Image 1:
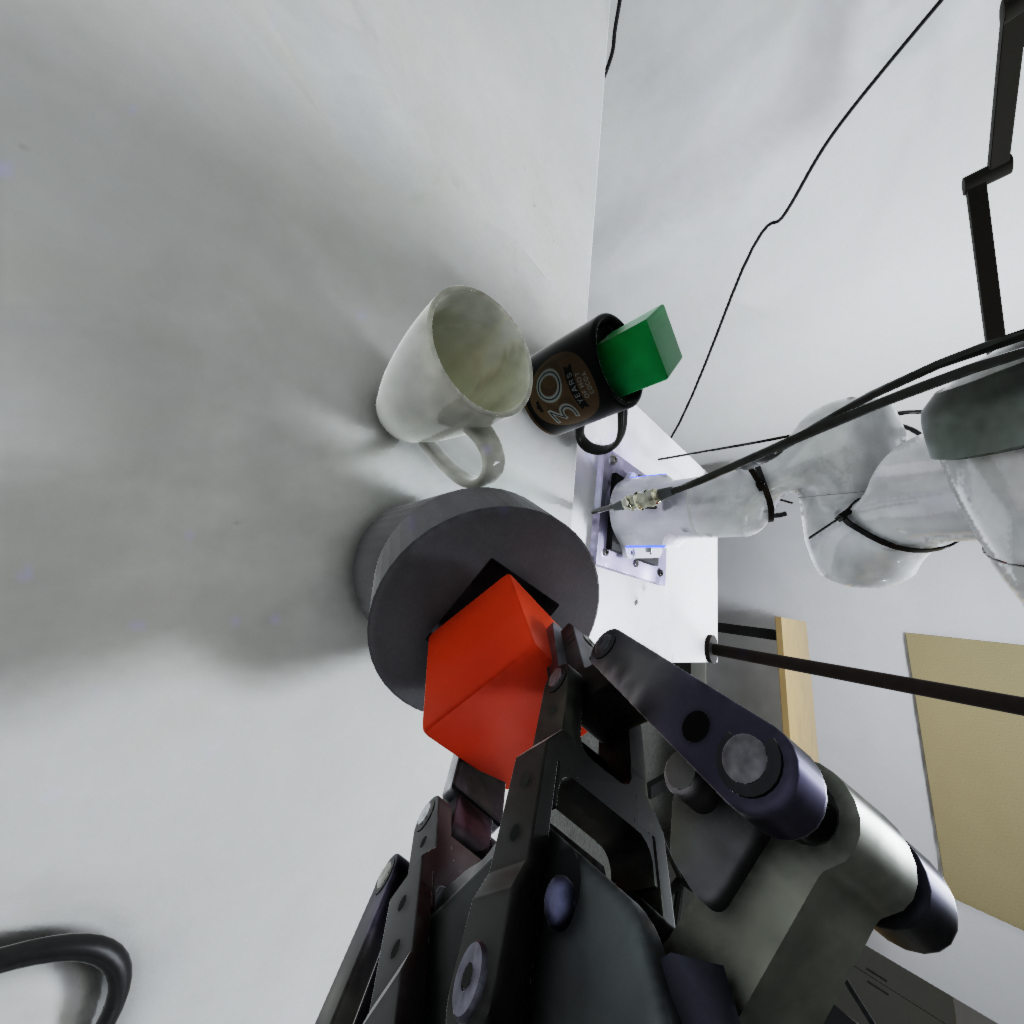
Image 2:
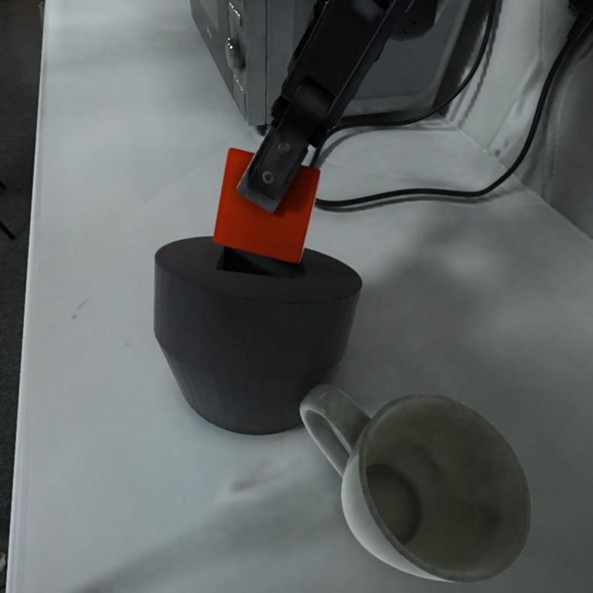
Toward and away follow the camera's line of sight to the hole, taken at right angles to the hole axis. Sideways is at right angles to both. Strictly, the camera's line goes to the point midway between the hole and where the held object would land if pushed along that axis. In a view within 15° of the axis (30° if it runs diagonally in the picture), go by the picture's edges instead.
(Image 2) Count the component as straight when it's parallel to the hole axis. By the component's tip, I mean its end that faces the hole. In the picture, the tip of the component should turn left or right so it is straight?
right

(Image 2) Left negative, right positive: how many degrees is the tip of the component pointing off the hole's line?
-5°

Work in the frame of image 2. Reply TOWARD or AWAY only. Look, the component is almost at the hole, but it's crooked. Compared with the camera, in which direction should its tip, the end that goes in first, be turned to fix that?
AWAY

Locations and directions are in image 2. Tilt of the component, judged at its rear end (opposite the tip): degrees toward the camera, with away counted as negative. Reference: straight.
-7°

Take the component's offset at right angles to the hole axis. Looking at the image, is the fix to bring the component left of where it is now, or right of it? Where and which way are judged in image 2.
The fix is to bring it right.

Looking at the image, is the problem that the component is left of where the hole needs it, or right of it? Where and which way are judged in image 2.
It's left of it.

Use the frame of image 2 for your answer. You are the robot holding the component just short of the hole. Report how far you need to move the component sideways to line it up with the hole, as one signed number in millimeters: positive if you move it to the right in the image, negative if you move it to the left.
+1.3 mm

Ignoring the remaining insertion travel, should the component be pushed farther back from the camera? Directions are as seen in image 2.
No.

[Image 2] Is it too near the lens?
No
